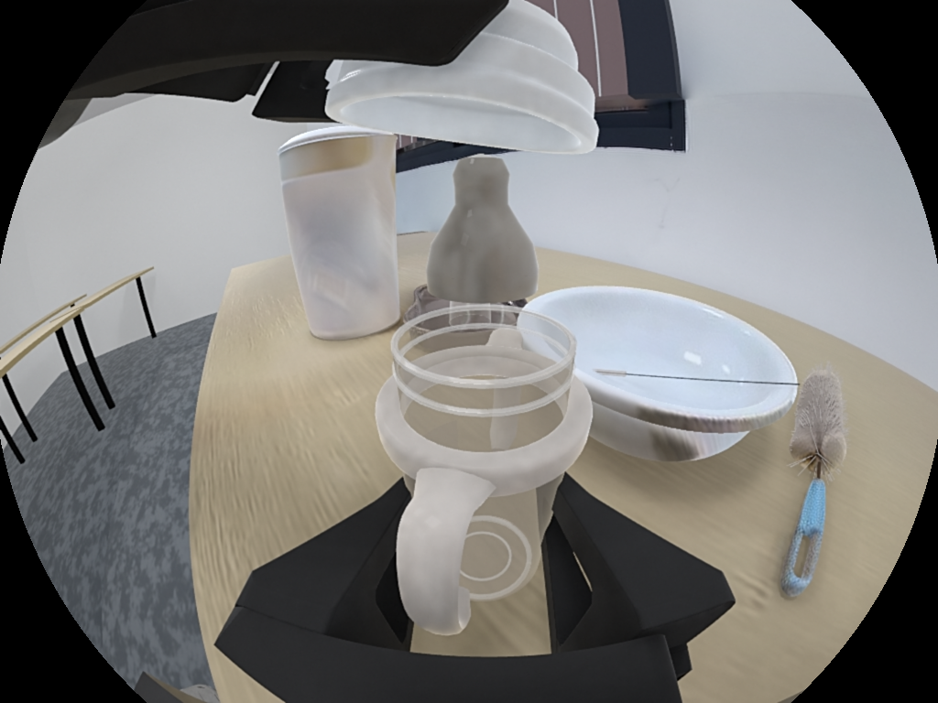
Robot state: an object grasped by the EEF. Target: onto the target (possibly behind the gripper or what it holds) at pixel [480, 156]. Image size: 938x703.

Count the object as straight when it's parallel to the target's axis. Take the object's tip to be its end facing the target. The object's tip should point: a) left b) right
b
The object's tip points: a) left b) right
a
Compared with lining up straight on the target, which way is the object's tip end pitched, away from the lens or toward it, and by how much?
Away from the lens, 2.5°
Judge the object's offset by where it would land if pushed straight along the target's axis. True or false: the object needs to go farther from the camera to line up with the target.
True
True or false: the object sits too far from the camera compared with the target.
False
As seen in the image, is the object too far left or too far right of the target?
Too far left
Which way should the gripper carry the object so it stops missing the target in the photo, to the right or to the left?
It should carry it to the right.
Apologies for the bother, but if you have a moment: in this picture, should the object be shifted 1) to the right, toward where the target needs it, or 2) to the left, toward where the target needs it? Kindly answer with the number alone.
1
